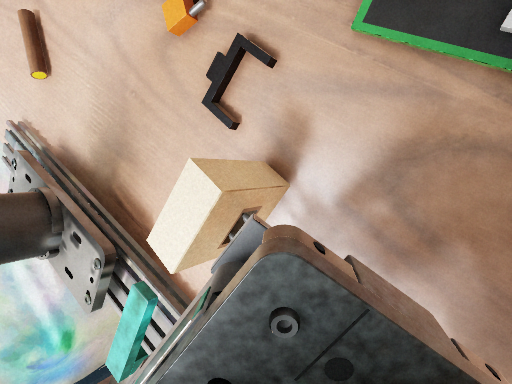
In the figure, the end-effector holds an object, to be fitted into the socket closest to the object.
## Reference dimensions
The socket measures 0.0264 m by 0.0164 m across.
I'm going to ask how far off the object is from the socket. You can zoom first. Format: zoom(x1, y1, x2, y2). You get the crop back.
zoom(180, 170, 280, 270)
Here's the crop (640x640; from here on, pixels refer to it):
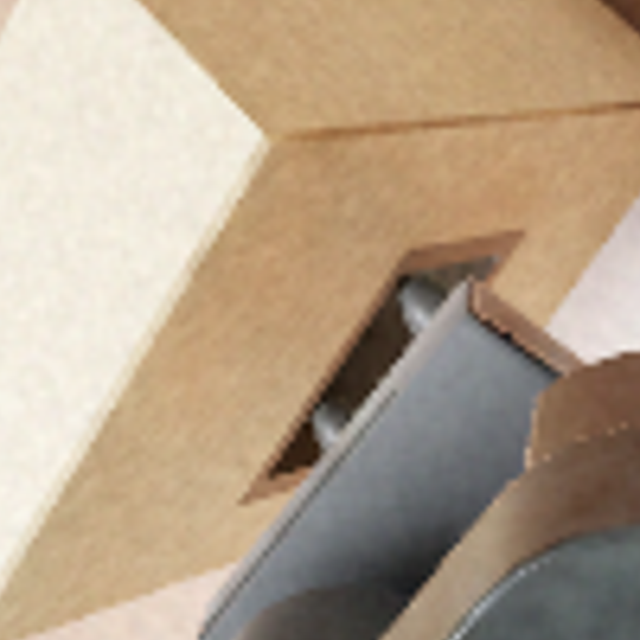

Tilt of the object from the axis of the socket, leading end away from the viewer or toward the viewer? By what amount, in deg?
Away, 2°

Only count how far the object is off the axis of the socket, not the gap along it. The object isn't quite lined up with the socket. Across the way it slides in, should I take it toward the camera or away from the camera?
away

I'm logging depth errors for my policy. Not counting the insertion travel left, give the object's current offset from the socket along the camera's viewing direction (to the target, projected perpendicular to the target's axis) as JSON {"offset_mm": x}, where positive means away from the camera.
{"offset_mm": -9.3}

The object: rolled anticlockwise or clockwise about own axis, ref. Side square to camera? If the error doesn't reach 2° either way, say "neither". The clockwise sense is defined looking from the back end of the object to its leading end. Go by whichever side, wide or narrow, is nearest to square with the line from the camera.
Anticlockwise
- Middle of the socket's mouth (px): (384,366)
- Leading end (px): (368,349)
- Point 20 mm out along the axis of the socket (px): (525,518)
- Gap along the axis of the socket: 1.3 mm
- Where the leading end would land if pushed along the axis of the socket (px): (359,340)
